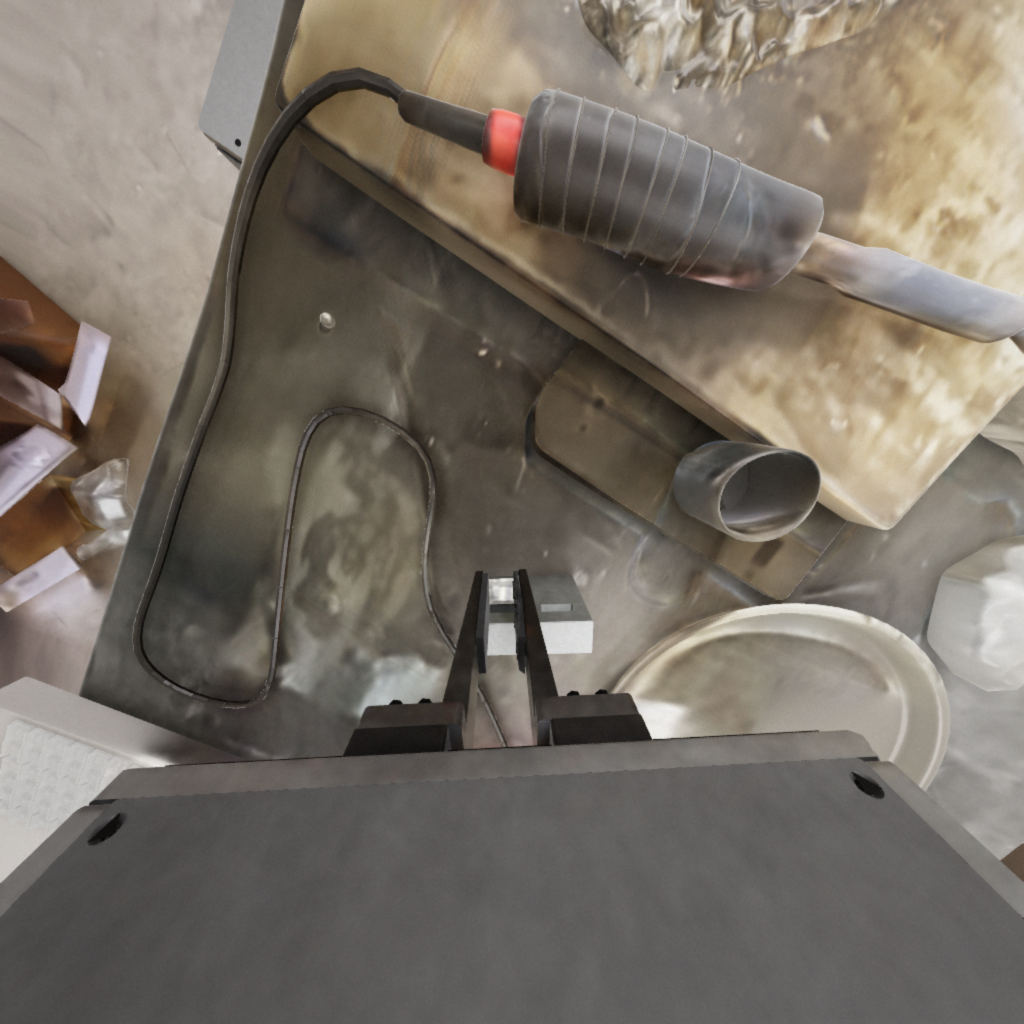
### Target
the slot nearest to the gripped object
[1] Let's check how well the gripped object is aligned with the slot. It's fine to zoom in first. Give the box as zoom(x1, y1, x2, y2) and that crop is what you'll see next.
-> zoom(460, 540, 560, 640)
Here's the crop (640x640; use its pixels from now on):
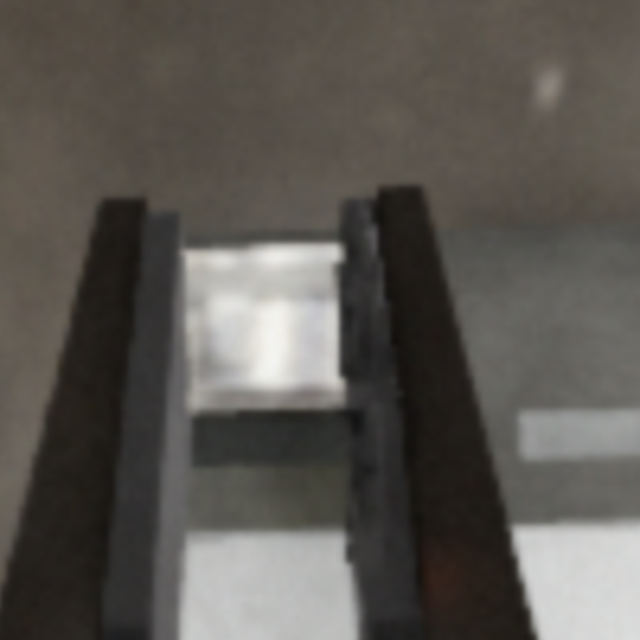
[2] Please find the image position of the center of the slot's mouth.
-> [277, 441]
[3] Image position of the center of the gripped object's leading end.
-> [269, 405]
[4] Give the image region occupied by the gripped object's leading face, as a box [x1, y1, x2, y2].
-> [173, 395, 364, 414]
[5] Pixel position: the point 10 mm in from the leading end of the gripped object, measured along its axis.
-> [265, 283]
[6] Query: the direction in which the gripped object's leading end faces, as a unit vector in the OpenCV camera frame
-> [0.04, 0.99, -0.11]
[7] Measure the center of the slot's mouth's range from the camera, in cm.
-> 17.9 cm
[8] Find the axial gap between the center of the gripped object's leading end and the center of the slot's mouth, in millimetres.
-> 7.3 mm
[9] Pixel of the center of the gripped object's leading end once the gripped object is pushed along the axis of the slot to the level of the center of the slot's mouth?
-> [271, 482]
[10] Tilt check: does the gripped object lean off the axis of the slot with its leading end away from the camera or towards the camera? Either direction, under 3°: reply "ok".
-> Towards
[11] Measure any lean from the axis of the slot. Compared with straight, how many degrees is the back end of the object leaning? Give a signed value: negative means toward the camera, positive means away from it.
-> +20°
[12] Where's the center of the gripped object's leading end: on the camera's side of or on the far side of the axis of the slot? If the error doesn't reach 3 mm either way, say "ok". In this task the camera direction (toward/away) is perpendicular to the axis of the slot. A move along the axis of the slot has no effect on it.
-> Camera's side
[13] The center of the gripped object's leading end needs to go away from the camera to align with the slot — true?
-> Yes
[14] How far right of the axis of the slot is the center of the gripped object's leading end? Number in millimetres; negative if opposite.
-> -0.6
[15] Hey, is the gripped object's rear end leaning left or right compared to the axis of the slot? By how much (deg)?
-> 0°
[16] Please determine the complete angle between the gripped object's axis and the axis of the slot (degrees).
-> 20°
